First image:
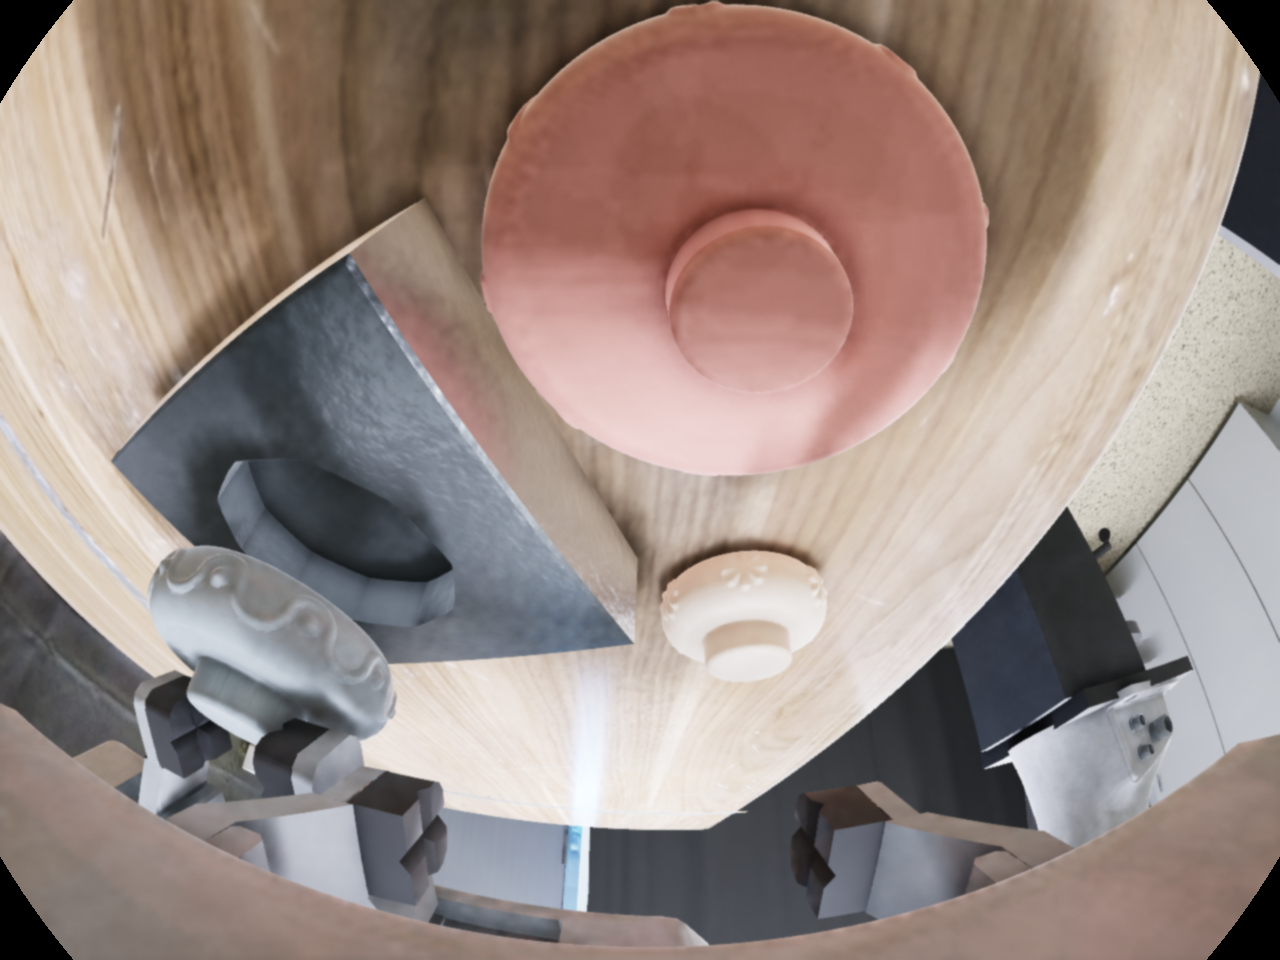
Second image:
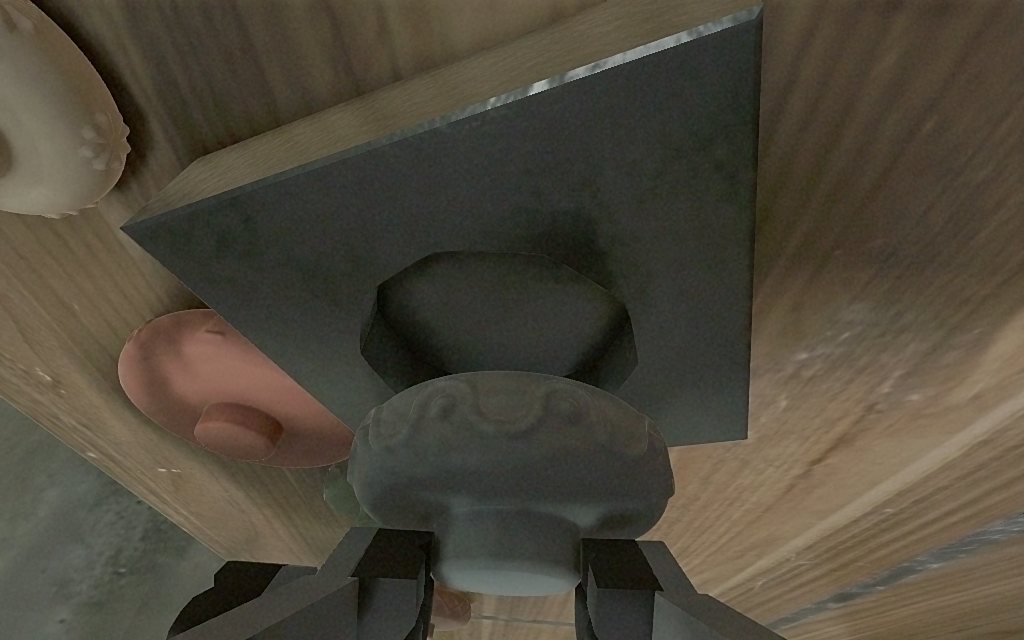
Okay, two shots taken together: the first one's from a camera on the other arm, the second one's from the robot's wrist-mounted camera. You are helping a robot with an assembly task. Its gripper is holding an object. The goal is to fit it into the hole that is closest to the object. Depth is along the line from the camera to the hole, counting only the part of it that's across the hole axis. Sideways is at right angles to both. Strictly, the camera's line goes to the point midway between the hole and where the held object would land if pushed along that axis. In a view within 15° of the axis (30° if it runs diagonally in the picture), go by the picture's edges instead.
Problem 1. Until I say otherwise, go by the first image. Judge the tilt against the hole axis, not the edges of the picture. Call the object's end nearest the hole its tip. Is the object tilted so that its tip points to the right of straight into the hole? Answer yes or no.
yes

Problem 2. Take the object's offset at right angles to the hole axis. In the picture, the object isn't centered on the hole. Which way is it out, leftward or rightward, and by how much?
Leftward, 4.3 mm

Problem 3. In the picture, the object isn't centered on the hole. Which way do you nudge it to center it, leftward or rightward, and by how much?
Rightward, 4.3 mm

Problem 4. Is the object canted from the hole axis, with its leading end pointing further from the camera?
Yes
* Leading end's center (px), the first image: (282, 624)
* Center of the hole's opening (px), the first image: (330, 557)
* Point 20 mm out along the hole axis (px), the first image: (300, 628)
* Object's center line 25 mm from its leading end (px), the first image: (240, 720)
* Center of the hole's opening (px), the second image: (496, 358)
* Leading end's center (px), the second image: (512, 438)
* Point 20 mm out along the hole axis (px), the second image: (488, 433)
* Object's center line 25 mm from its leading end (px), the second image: (505, 572)
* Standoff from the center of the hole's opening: 20.3 mm
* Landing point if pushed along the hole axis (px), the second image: (517, 361)
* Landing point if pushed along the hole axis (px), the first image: (313, 553)
